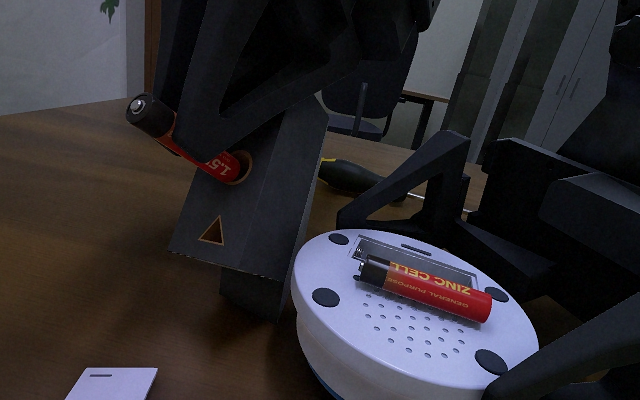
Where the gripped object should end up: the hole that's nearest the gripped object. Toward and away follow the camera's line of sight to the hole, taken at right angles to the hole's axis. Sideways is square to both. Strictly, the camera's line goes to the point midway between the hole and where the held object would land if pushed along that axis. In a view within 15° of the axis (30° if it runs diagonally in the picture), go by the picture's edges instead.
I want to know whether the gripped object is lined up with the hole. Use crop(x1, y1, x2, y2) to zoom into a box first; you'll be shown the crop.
crop(170, 110, 270, 210)
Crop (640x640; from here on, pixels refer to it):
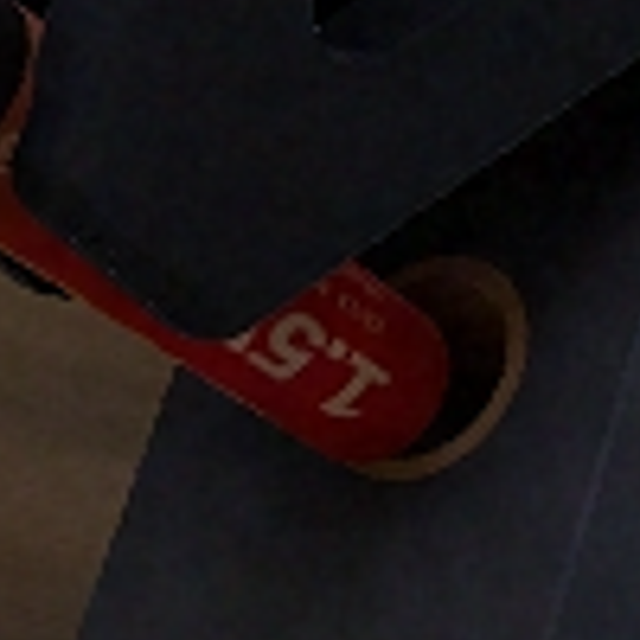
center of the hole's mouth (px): (421, 366)
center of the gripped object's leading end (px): (381, 390)
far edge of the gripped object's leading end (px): (331, 354)
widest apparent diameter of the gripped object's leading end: 171 px
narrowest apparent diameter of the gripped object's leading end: 125 px
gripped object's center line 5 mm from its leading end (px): (330, 354)
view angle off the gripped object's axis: 44 deg
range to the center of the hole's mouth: 14.1 cm
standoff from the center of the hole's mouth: 0.4 mm
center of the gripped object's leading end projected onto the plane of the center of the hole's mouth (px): (385, 392)
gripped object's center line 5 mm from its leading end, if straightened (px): (330, 355)

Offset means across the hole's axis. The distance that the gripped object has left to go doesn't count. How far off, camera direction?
1.1 mm too far from the camera.

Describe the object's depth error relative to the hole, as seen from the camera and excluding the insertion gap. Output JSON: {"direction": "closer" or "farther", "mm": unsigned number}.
{"direction": "farther", "mm": 1.1}

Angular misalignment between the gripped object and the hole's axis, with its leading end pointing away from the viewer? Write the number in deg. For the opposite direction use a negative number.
0
